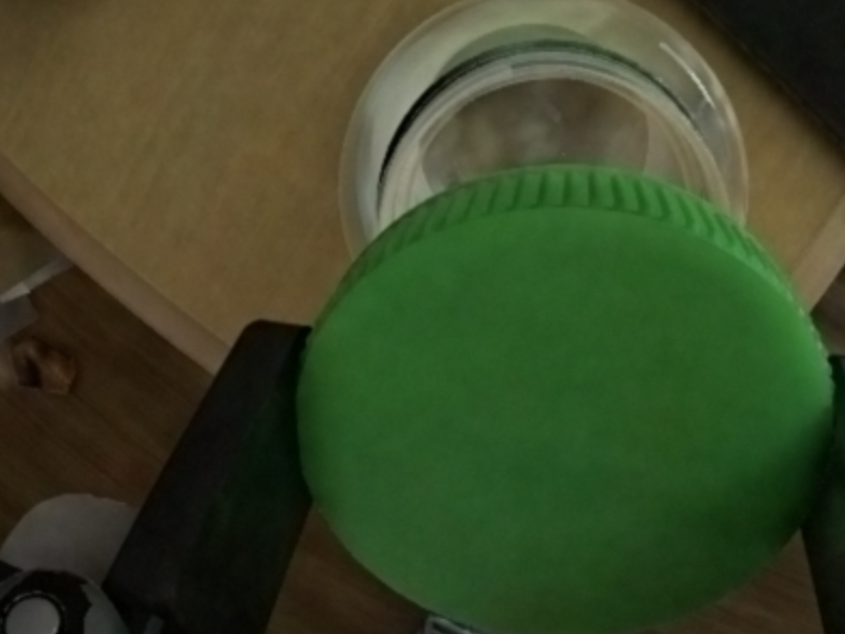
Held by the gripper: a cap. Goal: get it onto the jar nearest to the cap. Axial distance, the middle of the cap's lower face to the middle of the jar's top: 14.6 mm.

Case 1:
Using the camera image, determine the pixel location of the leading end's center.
(564, 411)
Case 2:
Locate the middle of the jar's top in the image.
(556, 250)
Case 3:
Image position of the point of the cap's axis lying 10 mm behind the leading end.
(563, 462)
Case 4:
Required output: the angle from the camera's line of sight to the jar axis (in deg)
15°
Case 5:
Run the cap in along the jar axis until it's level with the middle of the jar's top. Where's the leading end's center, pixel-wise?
(557, 363)
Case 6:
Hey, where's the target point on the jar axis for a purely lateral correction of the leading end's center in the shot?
(563, 283)
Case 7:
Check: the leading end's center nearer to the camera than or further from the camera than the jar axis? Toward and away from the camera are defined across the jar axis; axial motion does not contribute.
Further
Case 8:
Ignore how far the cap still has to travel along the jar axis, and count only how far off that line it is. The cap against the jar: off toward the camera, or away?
away
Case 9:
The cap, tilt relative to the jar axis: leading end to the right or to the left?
Right
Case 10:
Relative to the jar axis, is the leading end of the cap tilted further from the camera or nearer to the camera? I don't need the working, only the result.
Nearer
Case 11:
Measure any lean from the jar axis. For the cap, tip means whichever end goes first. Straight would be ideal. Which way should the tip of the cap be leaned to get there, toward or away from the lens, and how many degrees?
Away from the lens, 5°
